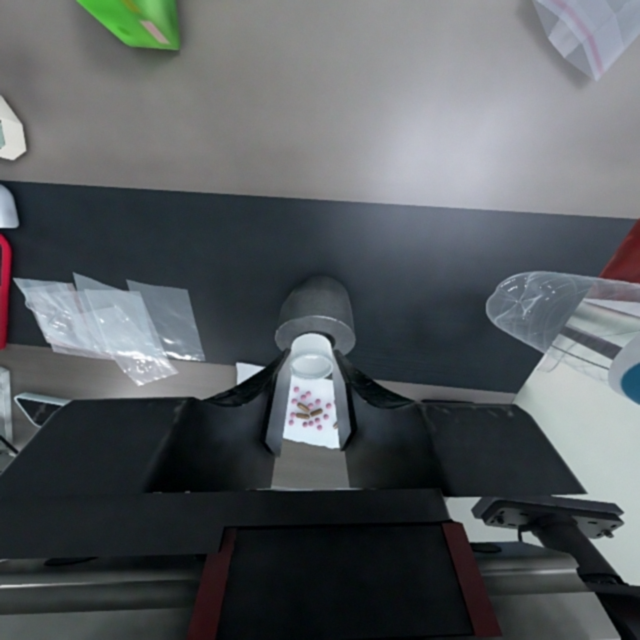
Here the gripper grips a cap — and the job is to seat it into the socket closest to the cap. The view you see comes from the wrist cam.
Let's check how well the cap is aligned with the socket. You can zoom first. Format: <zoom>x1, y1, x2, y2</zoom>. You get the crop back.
<zoom>260, 300, 360, 400</zoom>
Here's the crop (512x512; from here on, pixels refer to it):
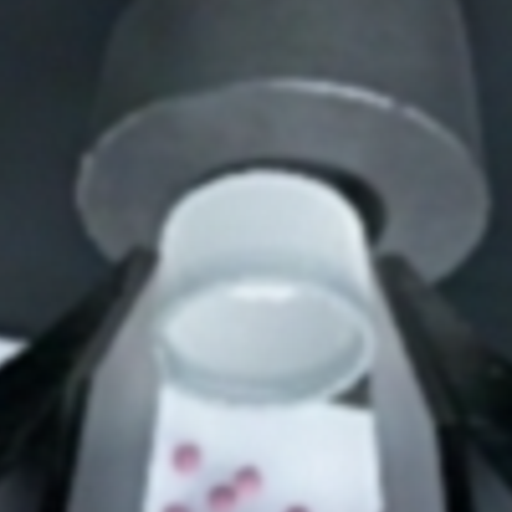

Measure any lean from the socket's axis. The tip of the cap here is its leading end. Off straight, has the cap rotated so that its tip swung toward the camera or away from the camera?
Away from the camera

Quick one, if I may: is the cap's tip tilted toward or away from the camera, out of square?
Away
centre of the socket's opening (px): [283, 220]
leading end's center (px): [263, 237]
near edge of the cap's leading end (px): [265, 165]
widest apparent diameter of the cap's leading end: 200 px
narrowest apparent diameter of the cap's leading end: 132 px
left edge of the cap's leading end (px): [161, 235]
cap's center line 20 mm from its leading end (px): [261, 345]
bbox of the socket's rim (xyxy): [179, 158, 387, 273]
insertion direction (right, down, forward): [0.02, -0.75, 0.66]
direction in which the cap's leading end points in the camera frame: [-0.02, -0.65, 0.76]
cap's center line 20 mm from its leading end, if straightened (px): [256, 355]
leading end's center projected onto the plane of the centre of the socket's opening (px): [264, 219]
